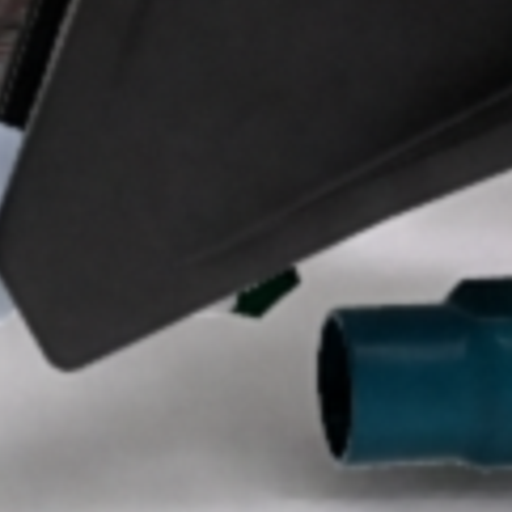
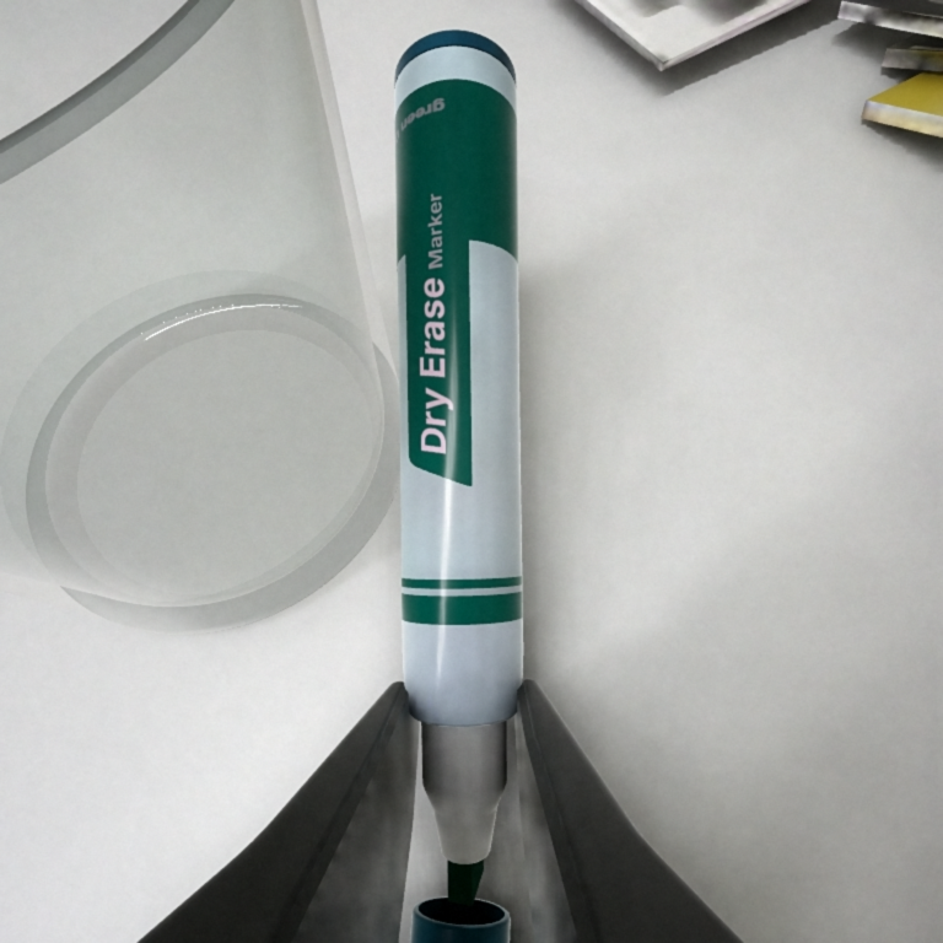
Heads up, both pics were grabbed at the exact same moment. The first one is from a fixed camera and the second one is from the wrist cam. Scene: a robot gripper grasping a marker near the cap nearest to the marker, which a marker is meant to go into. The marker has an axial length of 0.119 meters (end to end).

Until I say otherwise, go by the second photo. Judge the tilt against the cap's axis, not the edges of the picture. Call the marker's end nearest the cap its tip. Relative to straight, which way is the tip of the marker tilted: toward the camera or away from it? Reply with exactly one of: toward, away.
away

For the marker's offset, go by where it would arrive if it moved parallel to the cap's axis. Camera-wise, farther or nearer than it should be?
Nearer

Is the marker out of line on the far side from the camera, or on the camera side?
On the camera side, 9.2 mm.

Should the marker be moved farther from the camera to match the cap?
Yes

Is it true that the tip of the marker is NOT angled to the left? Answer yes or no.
yes

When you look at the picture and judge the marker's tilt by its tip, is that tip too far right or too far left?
The tip is too far right.

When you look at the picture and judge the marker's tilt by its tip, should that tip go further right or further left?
The tip should go further left.
